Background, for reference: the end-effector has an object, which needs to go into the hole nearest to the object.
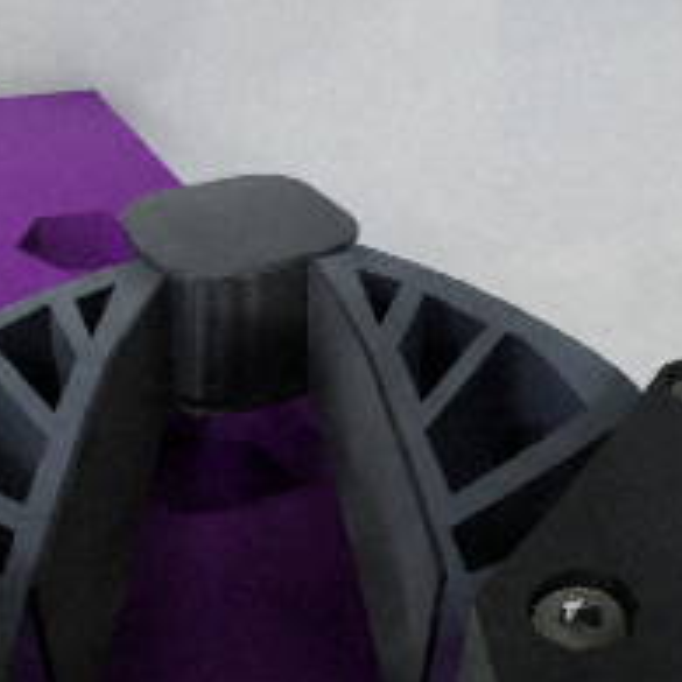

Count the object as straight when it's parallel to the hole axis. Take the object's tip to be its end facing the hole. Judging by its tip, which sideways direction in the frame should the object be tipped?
Left

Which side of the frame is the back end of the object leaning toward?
Left

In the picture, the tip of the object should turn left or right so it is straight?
left

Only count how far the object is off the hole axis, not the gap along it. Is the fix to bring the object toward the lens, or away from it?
Toward the lens, 2.8 mm.

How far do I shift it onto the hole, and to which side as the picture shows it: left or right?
2.9 mm to the left

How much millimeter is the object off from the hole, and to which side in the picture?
2.9 mm to the right
